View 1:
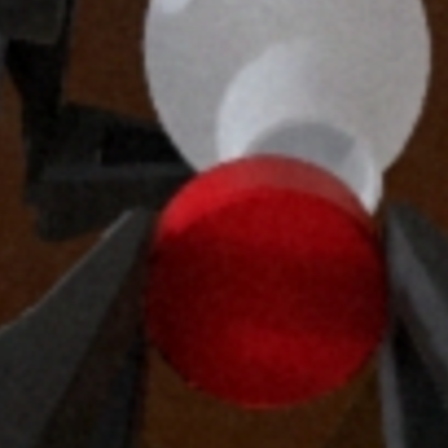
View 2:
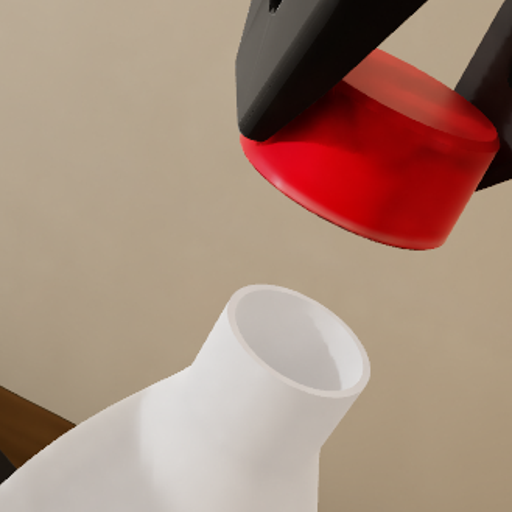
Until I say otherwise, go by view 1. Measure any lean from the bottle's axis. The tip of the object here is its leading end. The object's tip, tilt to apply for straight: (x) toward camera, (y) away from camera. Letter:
x

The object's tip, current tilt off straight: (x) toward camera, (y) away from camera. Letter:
y

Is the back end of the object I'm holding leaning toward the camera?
Yes.

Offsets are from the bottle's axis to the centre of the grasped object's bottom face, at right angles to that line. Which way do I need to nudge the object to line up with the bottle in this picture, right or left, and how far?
Right, 7.4 mm
